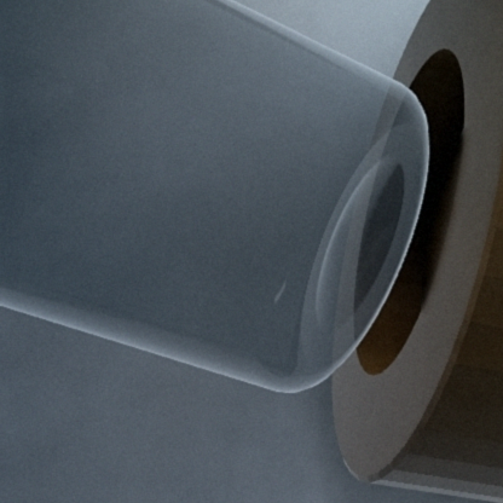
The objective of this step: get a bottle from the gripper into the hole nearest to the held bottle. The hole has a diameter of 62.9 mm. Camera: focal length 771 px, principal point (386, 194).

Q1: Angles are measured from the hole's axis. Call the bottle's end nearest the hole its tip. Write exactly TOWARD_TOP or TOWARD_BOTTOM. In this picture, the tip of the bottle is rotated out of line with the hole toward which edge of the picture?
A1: TOWARD_BOTTOM
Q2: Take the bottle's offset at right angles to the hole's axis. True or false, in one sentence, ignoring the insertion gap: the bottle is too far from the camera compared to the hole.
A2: True, it is too far from the camera.
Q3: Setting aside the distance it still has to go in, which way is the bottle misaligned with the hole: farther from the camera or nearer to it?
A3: Farther
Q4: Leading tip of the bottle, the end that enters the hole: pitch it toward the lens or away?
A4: Toward the lens
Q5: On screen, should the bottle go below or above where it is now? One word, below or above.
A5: above
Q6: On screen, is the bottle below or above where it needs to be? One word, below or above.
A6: below
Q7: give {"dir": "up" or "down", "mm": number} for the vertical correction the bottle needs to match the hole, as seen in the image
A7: {"dir": "up", "mm": 8.0}
